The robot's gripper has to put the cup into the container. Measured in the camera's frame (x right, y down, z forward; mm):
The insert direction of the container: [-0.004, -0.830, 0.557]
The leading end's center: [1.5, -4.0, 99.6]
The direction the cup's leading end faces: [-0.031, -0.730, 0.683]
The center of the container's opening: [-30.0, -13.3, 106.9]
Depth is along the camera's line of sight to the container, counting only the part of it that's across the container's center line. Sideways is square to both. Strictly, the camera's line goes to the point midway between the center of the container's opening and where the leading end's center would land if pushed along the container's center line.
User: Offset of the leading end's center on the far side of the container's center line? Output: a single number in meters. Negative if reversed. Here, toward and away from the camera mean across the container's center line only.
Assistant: -0.0062
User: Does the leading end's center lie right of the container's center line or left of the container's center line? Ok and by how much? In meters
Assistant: Right, 0.0308 m
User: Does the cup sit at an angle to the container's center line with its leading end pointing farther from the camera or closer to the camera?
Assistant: Farther
